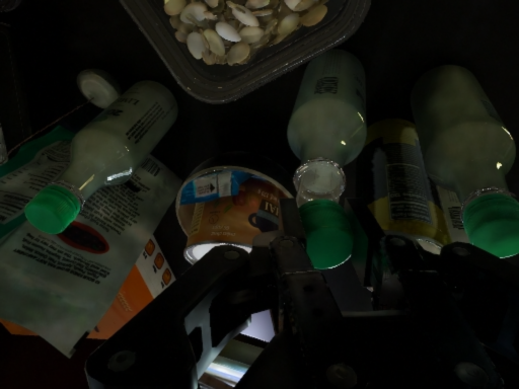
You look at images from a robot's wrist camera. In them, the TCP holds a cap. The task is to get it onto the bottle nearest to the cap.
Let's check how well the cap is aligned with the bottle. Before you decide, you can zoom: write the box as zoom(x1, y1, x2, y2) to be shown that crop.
zoom(260, 140, 370, 250)
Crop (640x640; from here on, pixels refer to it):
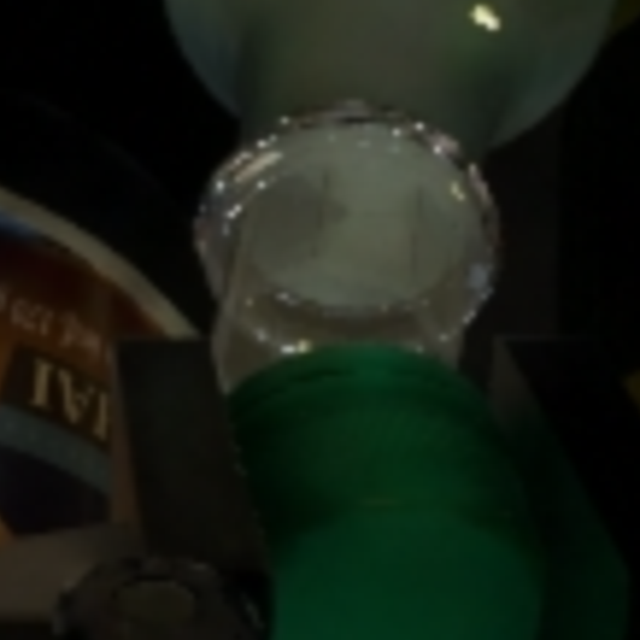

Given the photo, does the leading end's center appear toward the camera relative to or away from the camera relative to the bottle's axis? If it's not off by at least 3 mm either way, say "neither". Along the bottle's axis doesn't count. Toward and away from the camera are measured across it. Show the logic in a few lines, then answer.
Leading end at (343, 473), bottle at (330, 360)
Gap along the axis ≈ 14.1 mm
Pushed straight on, it lands at (357, 361)
Its miss has a component of 2.3 px toward the camera
Scale that way ≈ 9.43 px/mm
Offset = 2.3 / 9.43 = 0.2 mm
Answer: neither

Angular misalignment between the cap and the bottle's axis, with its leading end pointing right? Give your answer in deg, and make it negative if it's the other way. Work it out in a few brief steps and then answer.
Leading end at (343, 473)
10 mm back along its center line: (363, 556)
If it were straight, that would be at (331, 561)
The difference has a component of 30.6 px right
At about 13.63 px/mm, that's 30.6 / 13.63 = 2.2 mm
Its rear end leans asin(2.2 / 10) = 13° that way, so its leading end points left
Answer: -13

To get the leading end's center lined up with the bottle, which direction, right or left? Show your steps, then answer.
Leading end at (343, 473), bottle at (330, 360)
Gap along the axis ≈ 14.1 mm
Pushed straight on, it lands at (357, 361)
Its miss has a component of 26.3 px right
Scale that way ≈ 12.21 px/mm
Offset = 26.3 / 12.21 = 2.2 mm
Answer: Left

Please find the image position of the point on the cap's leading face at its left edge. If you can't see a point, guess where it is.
(182, 472)

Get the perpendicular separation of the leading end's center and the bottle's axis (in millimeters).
2.2 mm
